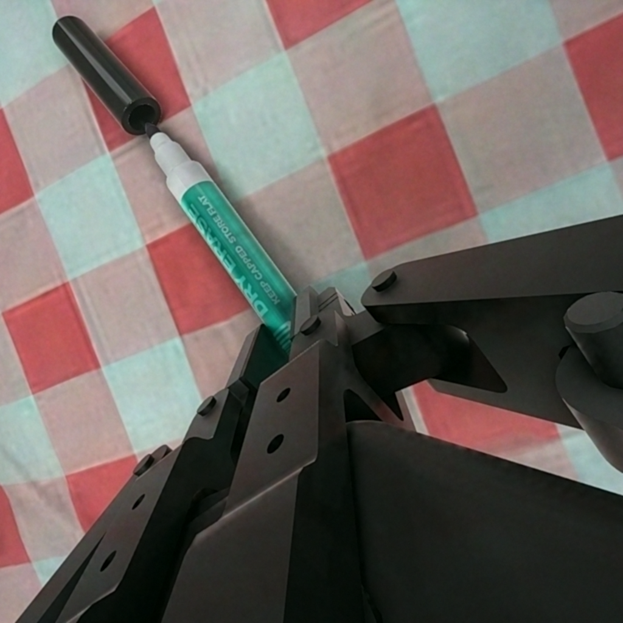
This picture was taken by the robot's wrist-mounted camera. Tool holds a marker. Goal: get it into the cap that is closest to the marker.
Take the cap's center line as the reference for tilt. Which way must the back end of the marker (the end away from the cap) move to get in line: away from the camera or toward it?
Away from the camera
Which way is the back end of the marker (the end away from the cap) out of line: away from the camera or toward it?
Toward it
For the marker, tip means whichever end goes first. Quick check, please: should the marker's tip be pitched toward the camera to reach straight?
Yes
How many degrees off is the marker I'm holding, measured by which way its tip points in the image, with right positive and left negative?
4°
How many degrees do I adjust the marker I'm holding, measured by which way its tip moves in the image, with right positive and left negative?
-4°
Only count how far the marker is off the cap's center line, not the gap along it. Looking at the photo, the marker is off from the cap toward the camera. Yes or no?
No
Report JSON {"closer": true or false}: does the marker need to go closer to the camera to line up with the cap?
{"closer": true}
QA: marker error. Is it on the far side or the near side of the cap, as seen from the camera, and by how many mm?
Far side, 1.7 mm
